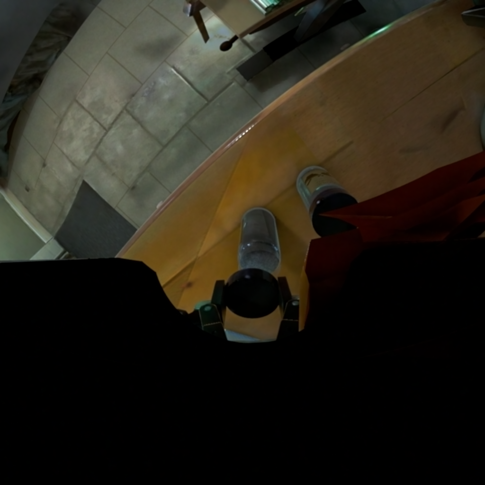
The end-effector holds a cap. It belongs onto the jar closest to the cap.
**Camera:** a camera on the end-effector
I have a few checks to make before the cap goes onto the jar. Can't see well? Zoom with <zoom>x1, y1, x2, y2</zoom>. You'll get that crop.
<zoom>190, 210, 300, 320</zoom>
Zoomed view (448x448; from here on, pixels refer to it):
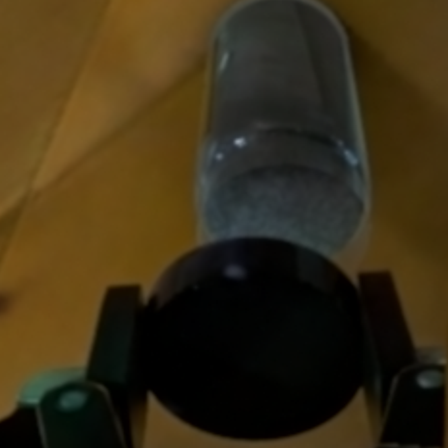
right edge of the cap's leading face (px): [364, 322]

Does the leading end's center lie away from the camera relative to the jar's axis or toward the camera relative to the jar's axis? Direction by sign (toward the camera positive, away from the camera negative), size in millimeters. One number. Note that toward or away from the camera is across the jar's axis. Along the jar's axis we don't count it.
+0.6
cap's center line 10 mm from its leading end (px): [253, 356]
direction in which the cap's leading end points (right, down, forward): [0.05, -0.50, 0.87]
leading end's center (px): [254, 323]
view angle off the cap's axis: 41.1°

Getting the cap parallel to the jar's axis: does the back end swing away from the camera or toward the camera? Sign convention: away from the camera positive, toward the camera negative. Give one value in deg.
+2.7

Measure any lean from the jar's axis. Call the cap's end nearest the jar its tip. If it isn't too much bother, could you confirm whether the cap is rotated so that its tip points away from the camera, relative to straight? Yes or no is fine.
Yes
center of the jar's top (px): [283, 212]
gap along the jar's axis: 37.8 mm
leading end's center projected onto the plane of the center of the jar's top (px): [255, 210]
